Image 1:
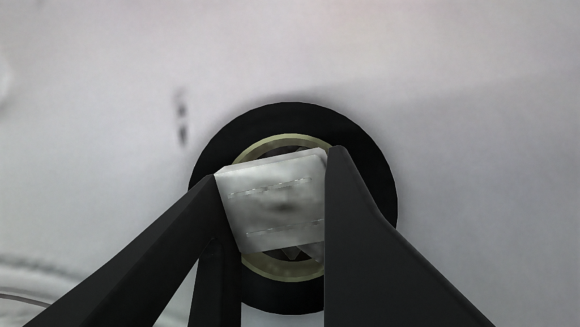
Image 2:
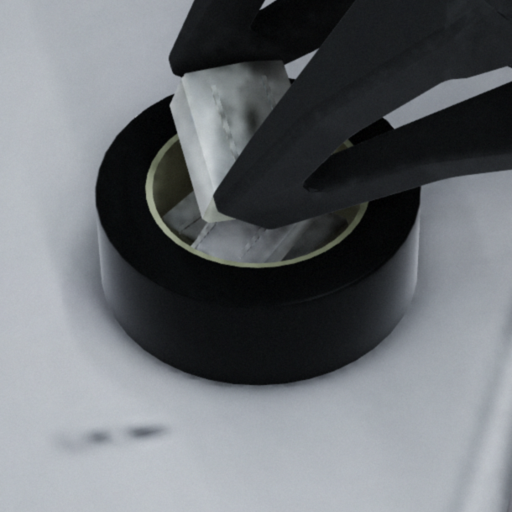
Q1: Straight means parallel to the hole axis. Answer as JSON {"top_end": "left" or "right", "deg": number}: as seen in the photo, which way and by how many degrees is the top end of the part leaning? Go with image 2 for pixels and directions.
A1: {"top_end": "right", "deg": 17}
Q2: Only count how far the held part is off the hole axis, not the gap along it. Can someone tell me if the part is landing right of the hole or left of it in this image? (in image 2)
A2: It's landing left of it.
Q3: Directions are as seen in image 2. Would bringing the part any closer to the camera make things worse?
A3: Yes
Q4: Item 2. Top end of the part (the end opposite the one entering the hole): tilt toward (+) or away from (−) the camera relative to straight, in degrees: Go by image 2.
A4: 7°
